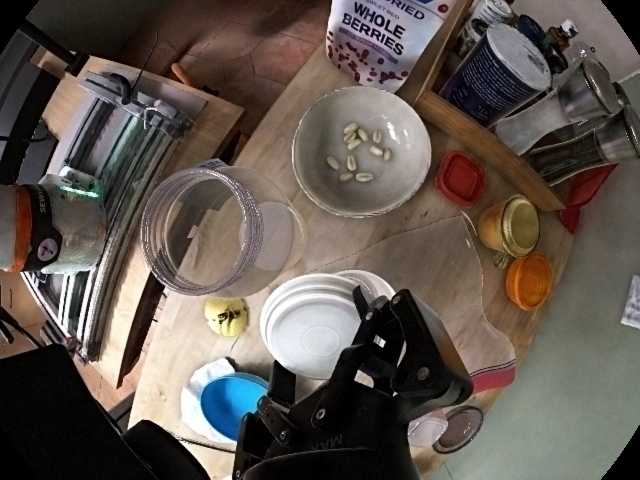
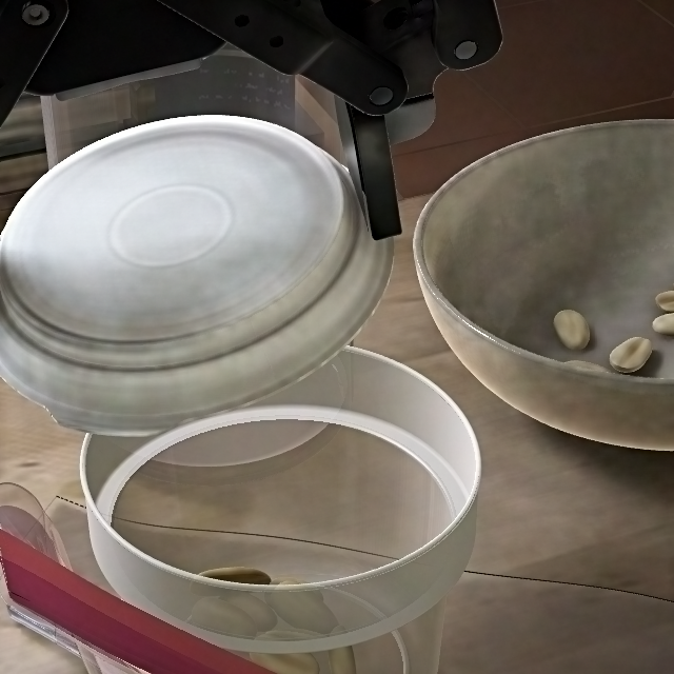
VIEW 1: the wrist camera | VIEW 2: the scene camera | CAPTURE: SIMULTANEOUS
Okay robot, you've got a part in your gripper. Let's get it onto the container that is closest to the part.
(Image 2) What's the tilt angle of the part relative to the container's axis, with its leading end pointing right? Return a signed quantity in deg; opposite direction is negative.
10
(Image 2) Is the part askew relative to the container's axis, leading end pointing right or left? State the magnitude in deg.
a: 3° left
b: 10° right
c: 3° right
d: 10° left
b
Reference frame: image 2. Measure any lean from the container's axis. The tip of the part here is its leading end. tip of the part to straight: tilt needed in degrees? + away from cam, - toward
-9°
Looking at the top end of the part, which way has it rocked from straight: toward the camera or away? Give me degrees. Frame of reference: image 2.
Toward the camera, 9°
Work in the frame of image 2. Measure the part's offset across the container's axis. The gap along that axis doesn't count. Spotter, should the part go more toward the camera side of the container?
Yes
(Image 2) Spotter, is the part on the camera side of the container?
No
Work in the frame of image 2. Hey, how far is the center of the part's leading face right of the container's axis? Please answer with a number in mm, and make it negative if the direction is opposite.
-20.7
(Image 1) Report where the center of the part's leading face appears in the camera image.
x=322, y=332
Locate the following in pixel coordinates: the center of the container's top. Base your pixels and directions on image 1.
x=353, y=319
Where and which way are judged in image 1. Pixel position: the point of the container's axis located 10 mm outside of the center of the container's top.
x=354, y=323
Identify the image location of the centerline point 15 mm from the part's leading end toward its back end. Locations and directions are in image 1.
x=321, y=343
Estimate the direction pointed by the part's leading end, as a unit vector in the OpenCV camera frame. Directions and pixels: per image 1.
[0.04, -0.21, 0.98]
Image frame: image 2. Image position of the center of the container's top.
x=279, y=452
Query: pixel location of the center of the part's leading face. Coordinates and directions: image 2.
x=182, y=278
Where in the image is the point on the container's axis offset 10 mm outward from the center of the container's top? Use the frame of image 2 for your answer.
x=279, y=417
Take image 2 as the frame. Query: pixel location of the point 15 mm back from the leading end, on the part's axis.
x=168, y=227
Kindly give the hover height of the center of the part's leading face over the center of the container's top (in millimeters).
36.0 mm
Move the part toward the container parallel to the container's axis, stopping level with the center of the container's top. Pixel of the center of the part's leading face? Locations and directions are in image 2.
x=189, y=406
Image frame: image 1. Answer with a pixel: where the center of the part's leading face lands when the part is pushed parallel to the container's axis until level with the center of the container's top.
x=322, y=318
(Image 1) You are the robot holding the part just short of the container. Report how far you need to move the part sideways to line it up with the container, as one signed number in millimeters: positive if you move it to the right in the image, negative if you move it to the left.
+27.7 mm
